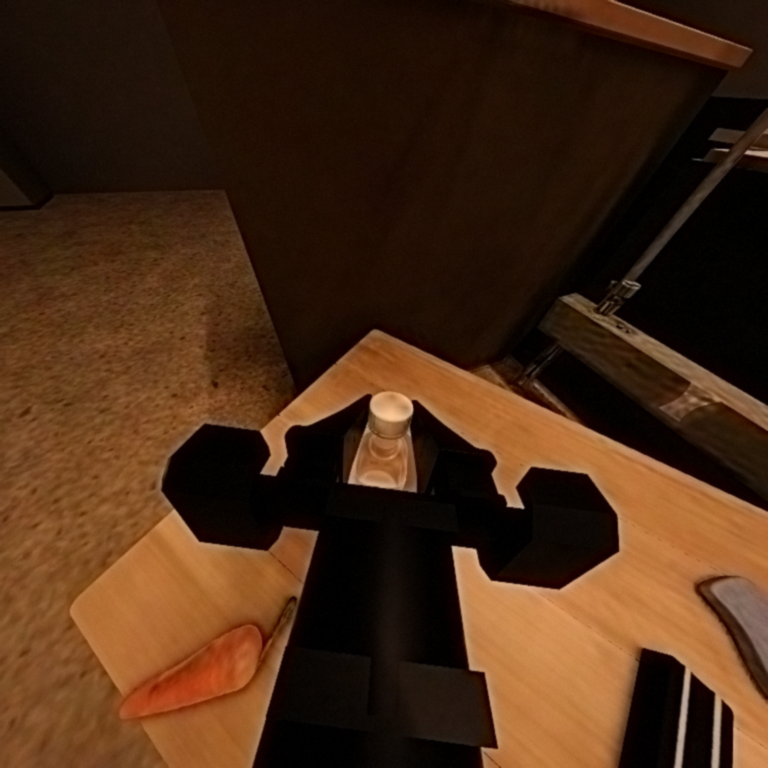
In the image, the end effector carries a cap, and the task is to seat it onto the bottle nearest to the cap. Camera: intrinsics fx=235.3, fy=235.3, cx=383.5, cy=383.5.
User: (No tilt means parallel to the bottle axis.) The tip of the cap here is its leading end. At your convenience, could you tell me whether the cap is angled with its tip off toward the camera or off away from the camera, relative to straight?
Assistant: Toward
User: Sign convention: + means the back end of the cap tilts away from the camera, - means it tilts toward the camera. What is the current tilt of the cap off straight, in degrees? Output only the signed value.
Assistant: +14
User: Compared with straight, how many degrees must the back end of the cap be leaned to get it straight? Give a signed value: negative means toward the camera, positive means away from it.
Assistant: -14°
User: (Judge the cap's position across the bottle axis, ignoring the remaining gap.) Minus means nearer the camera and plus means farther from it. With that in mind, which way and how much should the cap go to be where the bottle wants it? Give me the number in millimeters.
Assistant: +5 mm
